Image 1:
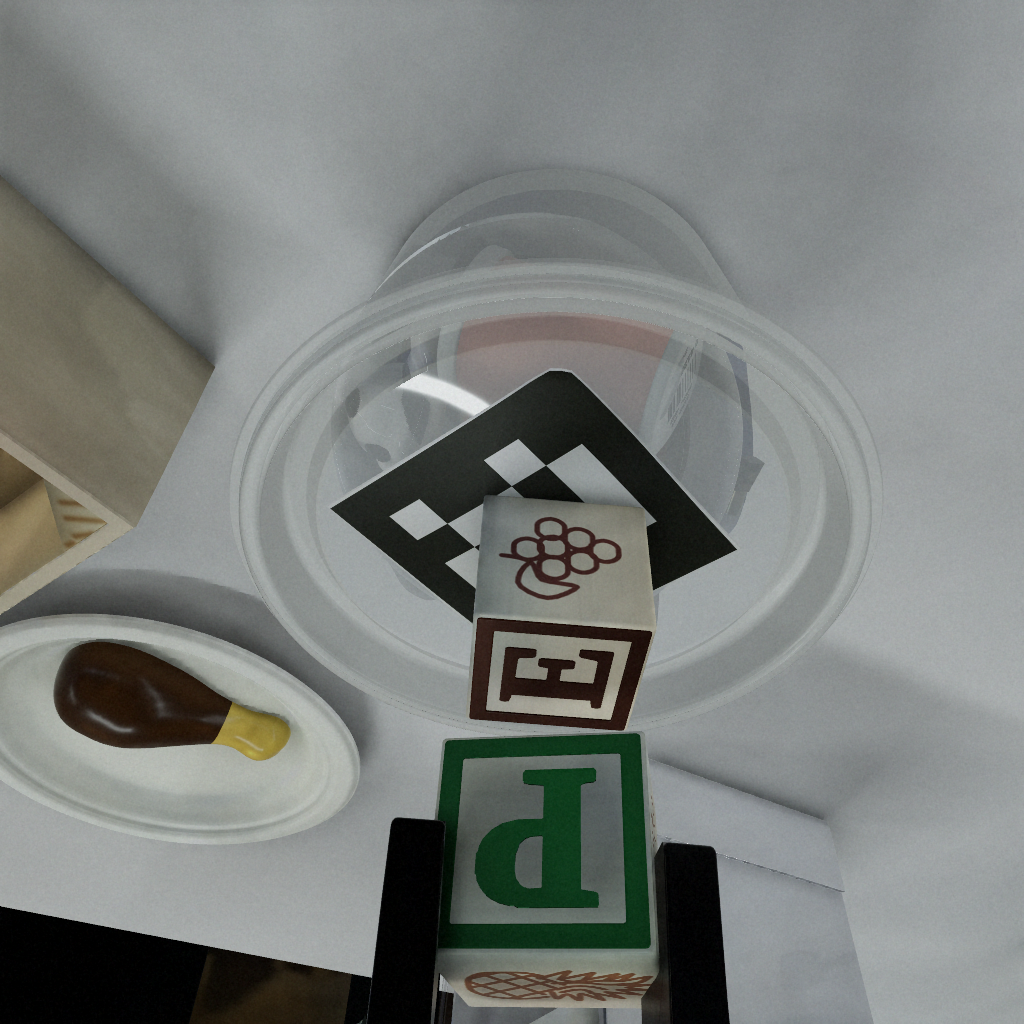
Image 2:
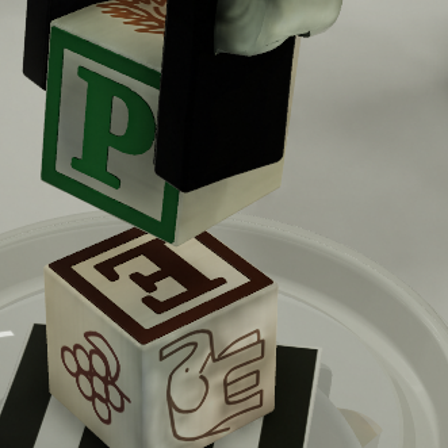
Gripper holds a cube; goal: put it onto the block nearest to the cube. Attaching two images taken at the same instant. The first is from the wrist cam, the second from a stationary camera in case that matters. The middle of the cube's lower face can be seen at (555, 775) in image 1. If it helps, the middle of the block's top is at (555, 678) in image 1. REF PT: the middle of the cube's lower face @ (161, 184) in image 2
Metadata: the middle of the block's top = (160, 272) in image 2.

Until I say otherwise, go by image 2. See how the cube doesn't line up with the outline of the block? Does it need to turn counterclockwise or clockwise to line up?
clockwise

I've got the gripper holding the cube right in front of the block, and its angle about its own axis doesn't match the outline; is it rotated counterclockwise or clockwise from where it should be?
It's rotated 14° counterclockwise from where it should be.

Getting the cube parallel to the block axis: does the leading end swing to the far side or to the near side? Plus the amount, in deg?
Far side, 4°

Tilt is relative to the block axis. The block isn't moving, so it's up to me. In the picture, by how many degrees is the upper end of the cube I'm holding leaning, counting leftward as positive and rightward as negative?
-5°

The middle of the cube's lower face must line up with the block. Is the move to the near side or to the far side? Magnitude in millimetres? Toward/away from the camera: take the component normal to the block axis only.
Near side, 0.3 mm
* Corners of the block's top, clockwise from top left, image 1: (472, 614), (658, 629), (627, 734), (464, 721)
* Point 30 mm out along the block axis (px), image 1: (554, 846)
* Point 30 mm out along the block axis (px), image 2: (159, 125)
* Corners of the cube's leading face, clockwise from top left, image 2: (36, 181), (149, 126), (283, 187), (175, 250)
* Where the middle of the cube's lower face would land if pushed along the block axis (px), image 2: (162, 271)
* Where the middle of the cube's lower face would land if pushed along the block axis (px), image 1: (555, 680)

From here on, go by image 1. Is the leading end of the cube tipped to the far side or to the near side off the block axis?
Near side
